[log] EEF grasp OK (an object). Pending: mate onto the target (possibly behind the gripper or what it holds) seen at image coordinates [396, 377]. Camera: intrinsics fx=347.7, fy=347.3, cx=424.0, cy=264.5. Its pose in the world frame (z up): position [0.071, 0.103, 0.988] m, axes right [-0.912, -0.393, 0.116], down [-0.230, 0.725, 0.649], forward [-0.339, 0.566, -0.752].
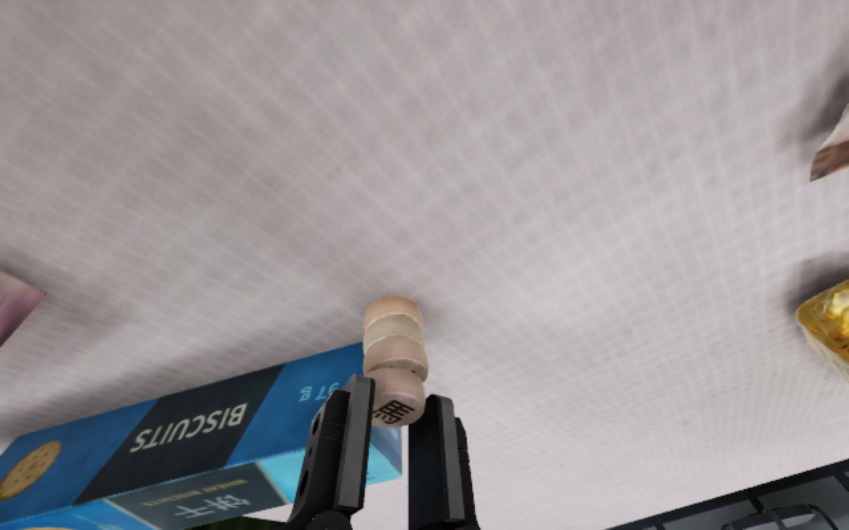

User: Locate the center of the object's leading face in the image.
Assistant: (390, 385)
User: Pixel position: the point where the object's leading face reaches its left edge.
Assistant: (357, 386)
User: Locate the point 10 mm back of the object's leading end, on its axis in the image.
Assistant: (390, 410)
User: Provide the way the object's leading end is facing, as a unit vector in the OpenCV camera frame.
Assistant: [-0.06, -0.63, 0.78]
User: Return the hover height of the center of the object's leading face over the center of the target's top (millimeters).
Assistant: 2.2
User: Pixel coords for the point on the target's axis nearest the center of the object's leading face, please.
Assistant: (397, 383)
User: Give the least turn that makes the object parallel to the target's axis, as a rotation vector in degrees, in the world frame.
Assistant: [0, -4, 0]
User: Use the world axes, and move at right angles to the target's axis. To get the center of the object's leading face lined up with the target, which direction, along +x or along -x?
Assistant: -x
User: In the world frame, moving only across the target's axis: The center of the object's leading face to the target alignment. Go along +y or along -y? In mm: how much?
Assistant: 2.1 mm -y
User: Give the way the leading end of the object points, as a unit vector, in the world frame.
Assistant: [-0.07, 0.01, -1.00]
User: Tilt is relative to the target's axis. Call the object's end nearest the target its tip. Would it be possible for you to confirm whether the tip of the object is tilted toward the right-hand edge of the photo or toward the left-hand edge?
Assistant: It is tilted toward the right-hand edge.
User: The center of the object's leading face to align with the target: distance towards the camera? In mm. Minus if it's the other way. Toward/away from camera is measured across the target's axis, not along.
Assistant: 1.4
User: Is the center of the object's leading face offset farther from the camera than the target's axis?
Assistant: Yes
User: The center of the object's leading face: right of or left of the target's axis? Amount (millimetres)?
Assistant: 2.3 mm left
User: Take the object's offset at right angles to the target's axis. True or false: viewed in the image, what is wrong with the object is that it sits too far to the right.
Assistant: False
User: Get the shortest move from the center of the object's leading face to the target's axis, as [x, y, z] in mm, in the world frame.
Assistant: [-1.7, -2.1, 0.0]
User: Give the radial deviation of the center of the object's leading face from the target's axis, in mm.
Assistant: 2.7
